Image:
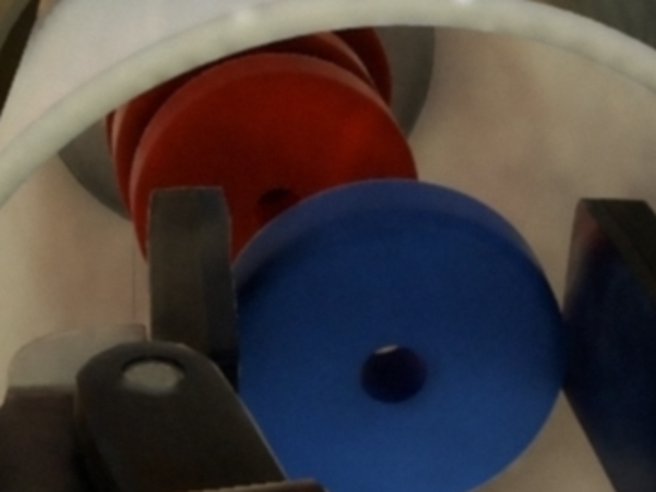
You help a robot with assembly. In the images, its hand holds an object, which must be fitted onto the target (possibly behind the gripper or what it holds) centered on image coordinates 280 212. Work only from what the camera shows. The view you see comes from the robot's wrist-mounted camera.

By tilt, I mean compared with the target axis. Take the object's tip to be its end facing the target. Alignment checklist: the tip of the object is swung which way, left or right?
right

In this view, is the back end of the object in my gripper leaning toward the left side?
Yes

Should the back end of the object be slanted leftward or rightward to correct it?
It should be slanted rightward.

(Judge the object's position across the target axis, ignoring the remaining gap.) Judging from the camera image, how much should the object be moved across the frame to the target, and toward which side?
6.3 mm toward the left
